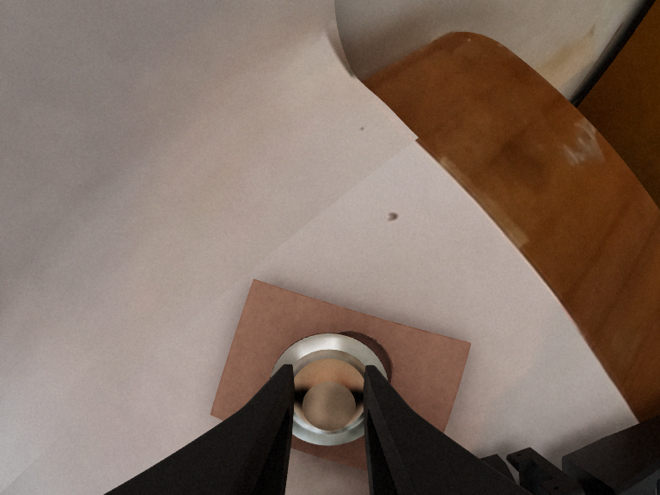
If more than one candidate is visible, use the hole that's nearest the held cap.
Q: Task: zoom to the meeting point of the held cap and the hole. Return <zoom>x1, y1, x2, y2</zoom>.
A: <zoom>240, 260, 460, 480</zoom>
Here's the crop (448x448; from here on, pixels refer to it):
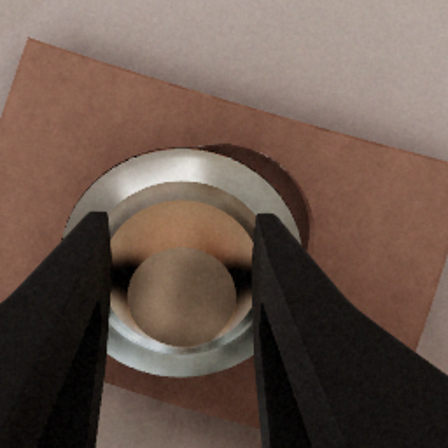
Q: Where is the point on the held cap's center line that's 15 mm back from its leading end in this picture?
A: (181, 288)
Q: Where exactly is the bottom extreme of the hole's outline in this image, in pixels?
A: (219, 328)
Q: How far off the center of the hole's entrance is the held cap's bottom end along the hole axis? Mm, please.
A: Hard to tell from nearly end-on: about 25 to 42 mm. A look from the side would settle it.
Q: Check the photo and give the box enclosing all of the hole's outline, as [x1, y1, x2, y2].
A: [124, 144, 314, 327]
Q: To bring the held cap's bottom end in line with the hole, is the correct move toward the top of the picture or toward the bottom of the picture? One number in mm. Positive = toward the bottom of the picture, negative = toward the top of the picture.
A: -0.4
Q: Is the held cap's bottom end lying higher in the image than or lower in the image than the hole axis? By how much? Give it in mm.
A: 0.4 mm lower
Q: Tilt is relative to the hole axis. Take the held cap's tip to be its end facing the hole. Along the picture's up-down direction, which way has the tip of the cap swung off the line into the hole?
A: Upward
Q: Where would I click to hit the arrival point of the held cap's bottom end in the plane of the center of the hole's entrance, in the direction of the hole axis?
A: (193, 239)
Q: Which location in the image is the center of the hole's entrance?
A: (219, 237)
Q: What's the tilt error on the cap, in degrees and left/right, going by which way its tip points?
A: 5° left
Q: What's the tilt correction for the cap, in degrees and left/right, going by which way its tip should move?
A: 5° right
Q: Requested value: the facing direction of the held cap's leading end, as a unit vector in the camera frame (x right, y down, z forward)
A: [-0.01, 0.16, 0.99]
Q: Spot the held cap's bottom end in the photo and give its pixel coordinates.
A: (181, 265)
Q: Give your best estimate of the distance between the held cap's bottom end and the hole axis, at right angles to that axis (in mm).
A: 6.3
